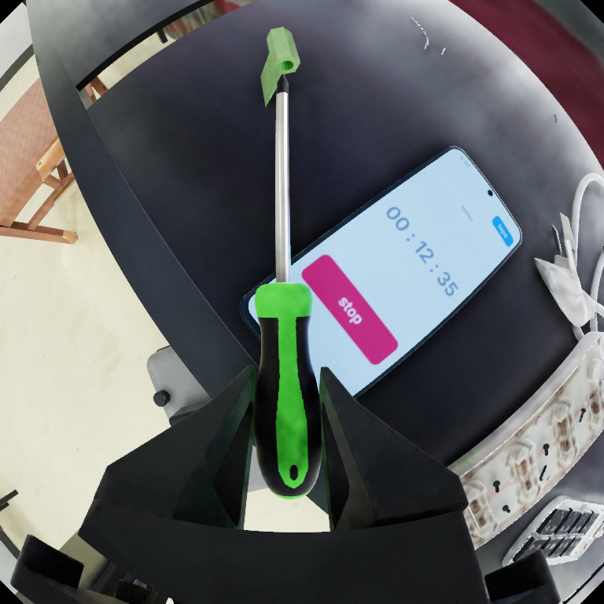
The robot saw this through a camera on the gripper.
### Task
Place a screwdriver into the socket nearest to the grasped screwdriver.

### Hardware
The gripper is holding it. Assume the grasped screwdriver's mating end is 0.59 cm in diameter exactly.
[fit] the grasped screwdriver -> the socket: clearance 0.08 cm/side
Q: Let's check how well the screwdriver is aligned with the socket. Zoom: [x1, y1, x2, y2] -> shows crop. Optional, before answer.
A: [230, 30, 330, 130]
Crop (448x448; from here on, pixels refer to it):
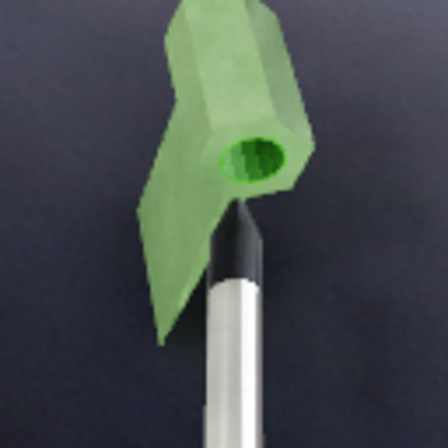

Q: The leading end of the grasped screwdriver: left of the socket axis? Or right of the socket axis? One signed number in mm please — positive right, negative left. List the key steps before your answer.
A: Leading end at (236, 201), socket at (253, 160)
Gap along the axis ≈ 7.5 mm
Pushed straight in, it lands at (227, 162)
Its miss has a component of 25.9 px left
Scale that way ≈ 8.61 px/mm
Offset = 25.9 / 8.61 = 3.0 mm
So: -3.0

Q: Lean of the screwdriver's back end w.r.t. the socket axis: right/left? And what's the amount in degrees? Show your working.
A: Leading end at (236, 201)
30 mm back along its center line: (233, 391)
If it were straight, that would be at (277, 388)
The difference has a component of 42.7 px left
At about 9.75 px/mm, that's 42.7 / 9.75 = 4.4 mm
Its back end leans asin(4.4 / 30) = 8° that way, so its leading end points right
So: 8° left

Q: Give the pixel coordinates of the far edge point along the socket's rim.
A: (258, 180)

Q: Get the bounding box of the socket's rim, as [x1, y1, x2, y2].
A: [222, 138, 284, 181]

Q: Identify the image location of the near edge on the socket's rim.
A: (248, 139)

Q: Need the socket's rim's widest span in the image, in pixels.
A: 63

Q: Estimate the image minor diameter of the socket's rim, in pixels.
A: 41

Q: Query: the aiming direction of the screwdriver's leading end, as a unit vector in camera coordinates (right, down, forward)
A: [-0.02, -1.00, 0.01]
